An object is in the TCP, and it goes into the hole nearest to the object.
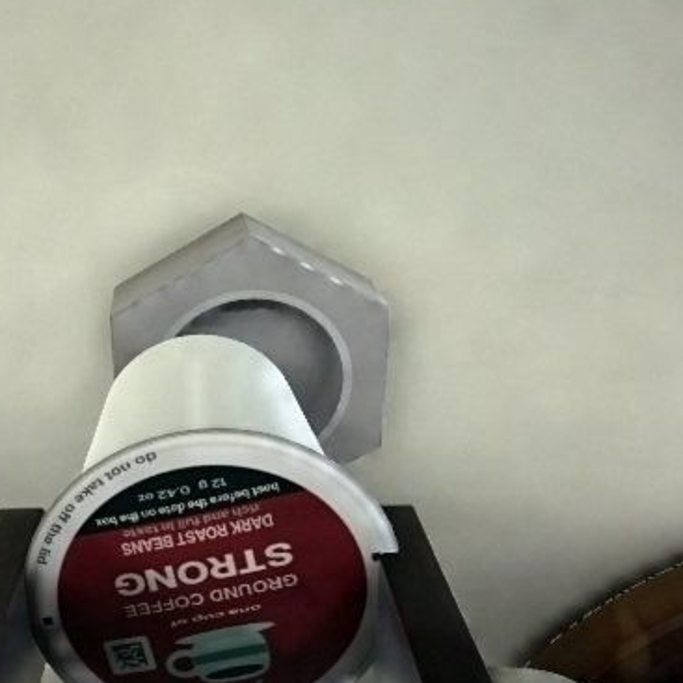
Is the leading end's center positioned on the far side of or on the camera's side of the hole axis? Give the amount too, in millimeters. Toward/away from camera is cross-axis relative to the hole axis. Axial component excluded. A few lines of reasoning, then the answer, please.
Leading end at [198, 417], hole at [250, 385]
Gap along the axis ≈ 14.7 mm
Pushed straight in, it lands at [195, 379]
Its miss has a component of 13.5 px towards the camera
Scale that way ≈ 4.21 px/mm
Offset = 13.5 / 4.21 = 3.2 mm
Final answer: Camera's side, 3.2 mm
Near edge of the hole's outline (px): [237, 299]
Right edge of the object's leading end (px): [293, 404]
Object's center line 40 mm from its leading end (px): [211, 573]
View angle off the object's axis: 32 degrees
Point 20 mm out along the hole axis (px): [262, 439]
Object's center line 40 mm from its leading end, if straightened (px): [212, 576]
